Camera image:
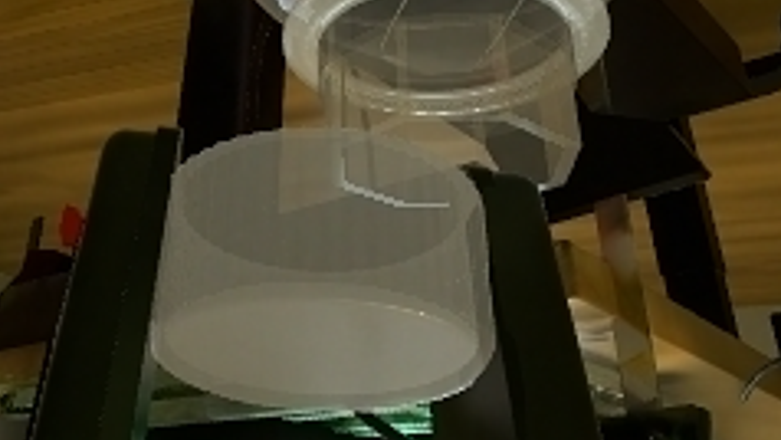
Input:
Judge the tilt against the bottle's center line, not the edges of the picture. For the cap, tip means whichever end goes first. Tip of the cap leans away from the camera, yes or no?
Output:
Yes
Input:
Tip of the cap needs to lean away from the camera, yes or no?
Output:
No
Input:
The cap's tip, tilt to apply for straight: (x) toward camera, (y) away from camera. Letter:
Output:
x
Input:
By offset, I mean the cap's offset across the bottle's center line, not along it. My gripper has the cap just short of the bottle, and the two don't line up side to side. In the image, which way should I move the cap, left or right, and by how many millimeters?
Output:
Right, 12 mm
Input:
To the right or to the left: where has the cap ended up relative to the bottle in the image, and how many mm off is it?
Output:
To the left, 12 mm
